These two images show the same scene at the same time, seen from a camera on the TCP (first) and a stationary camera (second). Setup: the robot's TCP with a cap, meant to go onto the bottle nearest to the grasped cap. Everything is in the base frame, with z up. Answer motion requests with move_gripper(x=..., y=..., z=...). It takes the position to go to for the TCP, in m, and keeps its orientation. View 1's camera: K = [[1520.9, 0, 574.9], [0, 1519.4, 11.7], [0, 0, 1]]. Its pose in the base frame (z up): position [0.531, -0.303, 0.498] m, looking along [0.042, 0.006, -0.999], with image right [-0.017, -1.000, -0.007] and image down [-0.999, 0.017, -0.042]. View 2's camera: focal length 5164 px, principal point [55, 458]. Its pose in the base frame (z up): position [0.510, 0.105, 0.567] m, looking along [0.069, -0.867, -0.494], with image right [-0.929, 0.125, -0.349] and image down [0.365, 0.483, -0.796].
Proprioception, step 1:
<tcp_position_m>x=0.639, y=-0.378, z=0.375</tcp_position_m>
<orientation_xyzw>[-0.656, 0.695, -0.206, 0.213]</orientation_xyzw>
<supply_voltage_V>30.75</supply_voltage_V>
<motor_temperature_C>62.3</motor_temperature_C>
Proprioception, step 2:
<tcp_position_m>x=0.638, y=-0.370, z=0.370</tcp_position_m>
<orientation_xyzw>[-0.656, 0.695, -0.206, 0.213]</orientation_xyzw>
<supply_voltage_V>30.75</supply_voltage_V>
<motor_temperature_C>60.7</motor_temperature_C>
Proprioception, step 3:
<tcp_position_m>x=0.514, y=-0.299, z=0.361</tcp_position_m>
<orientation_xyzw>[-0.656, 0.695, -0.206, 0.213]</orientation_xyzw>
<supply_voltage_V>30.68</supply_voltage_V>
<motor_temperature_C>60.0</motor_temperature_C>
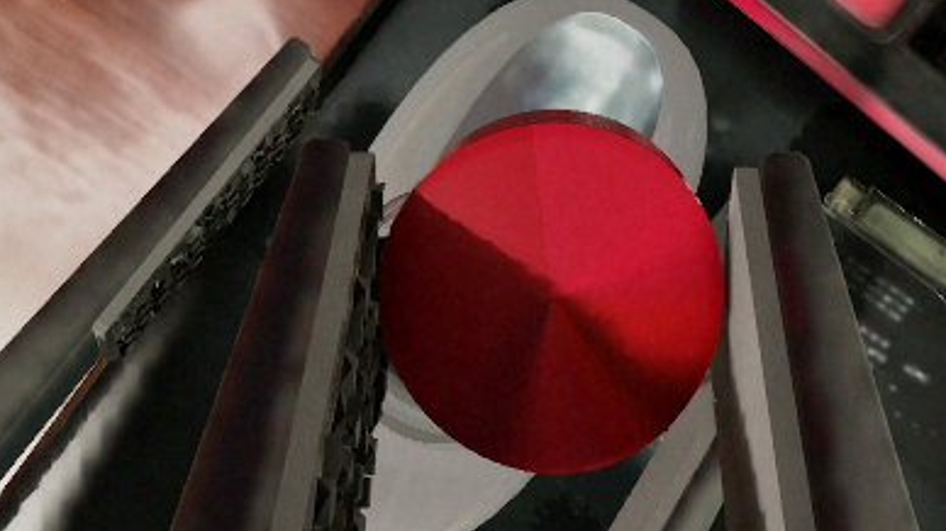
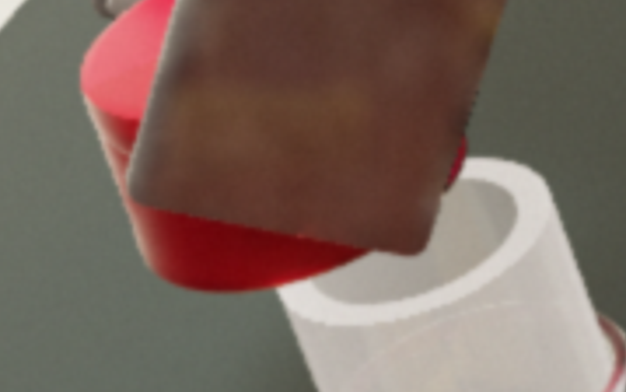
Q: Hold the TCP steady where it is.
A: move_gripper(x=0.514, y=-0.299, z=0.361)

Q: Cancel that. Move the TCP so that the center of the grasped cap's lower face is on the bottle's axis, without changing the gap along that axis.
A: move_gripper(x=0.507, y=-0.288, z=0.361)

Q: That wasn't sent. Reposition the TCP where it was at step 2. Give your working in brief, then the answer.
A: Now at x=0.514, y=-0.299, z=0.361
Move by x=0.124, y=-0.071, z=0.009
x: 0.514 + 0.124 = 0.638
y: -0.299 - 0.071 = -0.370
z: 0.361 + 0.009 = 0.370
Final answer: move_gripper(x=0.638, y=-0.370, z=0.370)

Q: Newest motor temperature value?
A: 60.0 C
